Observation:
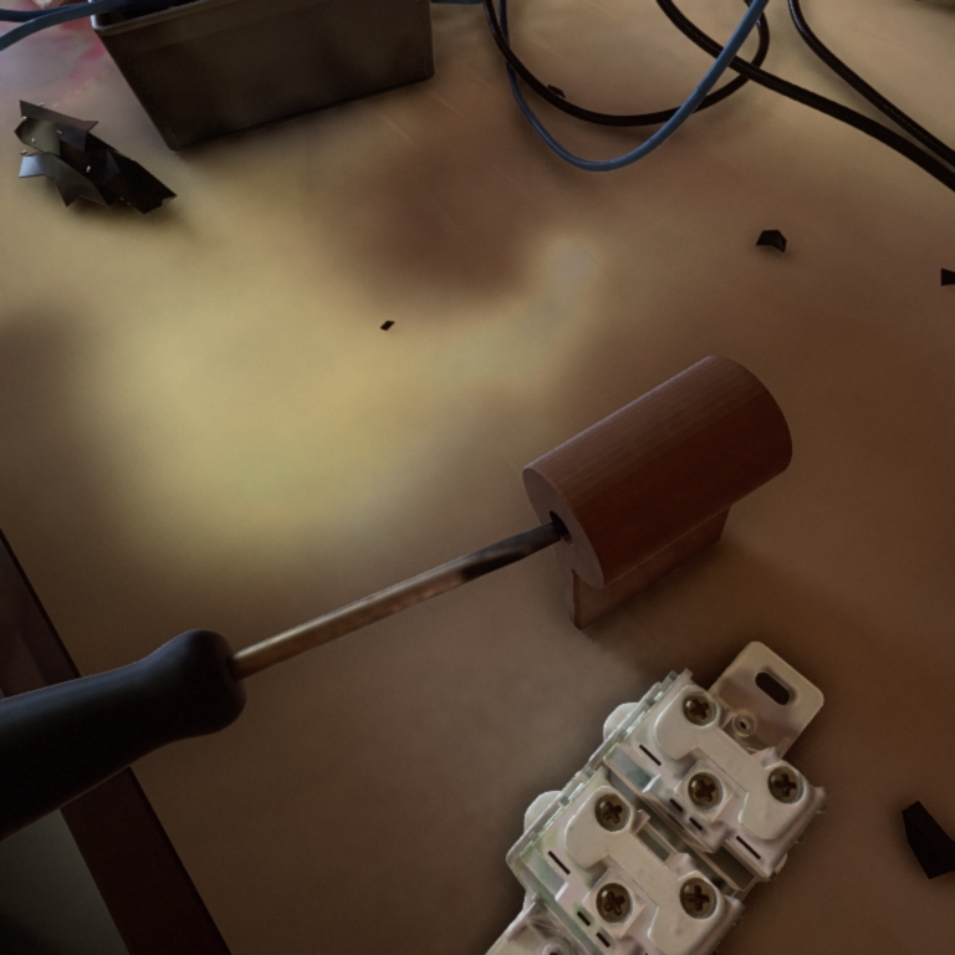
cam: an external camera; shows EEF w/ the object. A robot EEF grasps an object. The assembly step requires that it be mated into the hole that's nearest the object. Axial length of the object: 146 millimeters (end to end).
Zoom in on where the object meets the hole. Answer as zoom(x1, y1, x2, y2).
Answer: zoom(400, 440, 620, 660)
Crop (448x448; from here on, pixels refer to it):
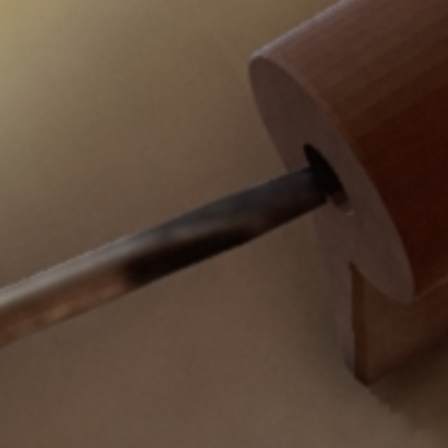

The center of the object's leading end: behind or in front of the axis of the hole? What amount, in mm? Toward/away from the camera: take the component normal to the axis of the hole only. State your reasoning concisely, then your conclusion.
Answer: Leading end at (318, 184), hole at (327, 179)
Gap along the axis ≈ 1.0 mm
Pushed straight in, it lands at (328, 178)
Its miss has a component of 0.9 px toward the viewer
Scale that way ≈ 2.49 px/mm
Offset = 0.9 / 2.49 = 0.4 mm
Final answer: 0.4 mm in front

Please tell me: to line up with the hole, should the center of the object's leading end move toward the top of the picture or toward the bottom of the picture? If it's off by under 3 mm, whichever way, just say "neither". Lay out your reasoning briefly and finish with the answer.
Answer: Leading end at (318, 184), hole at (327, 179)
Gap along the axis ≈ 1.0 mm
Pushed straight in, it lands at (328, 178)
Its miss has a component of 1.0 px toward the top of the picture
Scale that way ≈ 10.9 px/mm
Offset = 1.0 / 10.9 = 0.1 mm
Final answer: neither
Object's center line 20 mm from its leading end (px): (119, 269)
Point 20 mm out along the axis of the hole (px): (144, 294)
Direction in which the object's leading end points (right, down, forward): [0.92, -0.37, 0.14]
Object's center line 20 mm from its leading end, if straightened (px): (134, 299)
